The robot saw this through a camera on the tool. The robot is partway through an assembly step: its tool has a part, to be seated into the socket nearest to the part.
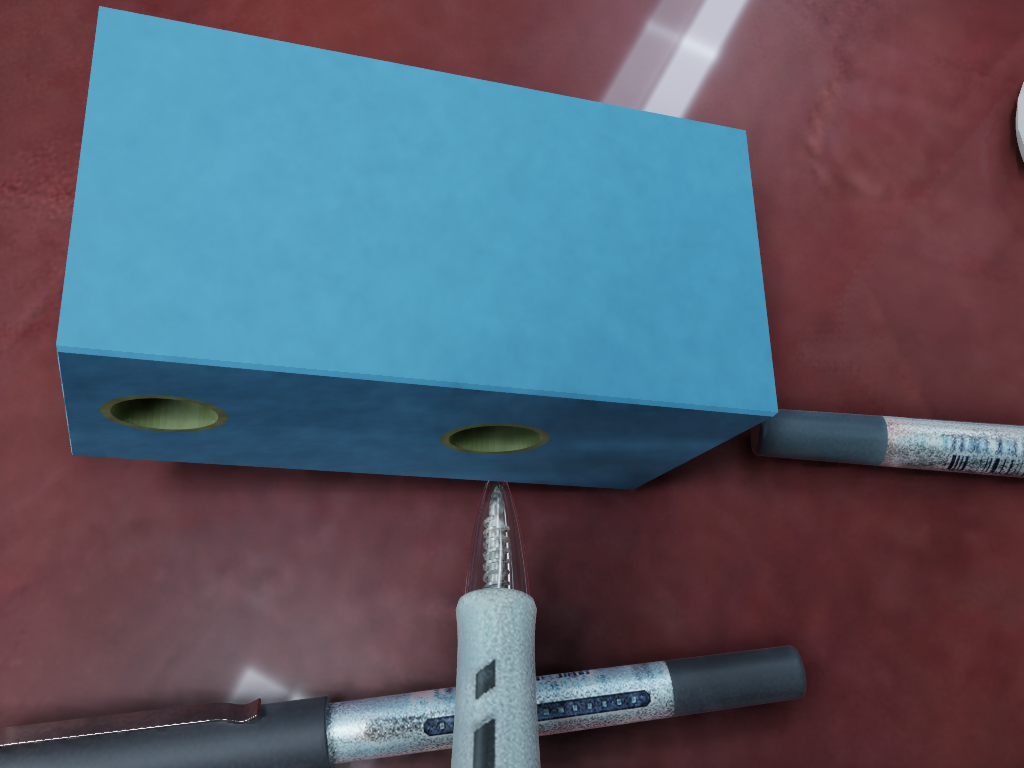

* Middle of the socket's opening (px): [495, 439]
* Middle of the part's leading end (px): [496, 481]
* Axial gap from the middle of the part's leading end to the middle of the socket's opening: 8 mm
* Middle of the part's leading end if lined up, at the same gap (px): [496, 489]
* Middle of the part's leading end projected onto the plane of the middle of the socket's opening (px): [495, 429]

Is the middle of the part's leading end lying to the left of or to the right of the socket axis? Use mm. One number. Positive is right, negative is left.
0

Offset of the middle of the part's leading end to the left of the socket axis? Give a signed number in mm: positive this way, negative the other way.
0

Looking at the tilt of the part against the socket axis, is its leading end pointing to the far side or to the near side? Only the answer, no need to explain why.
Far side

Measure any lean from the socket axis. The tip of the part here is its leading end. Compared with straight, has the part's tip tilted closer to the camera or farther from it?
Farther from the camera.

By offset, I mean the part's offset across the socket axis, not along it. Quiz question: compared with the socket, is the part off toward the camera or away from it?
Toward it

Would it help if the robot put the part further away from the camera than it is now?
Yes

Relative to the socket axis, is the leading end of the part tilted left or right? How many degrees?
1° right
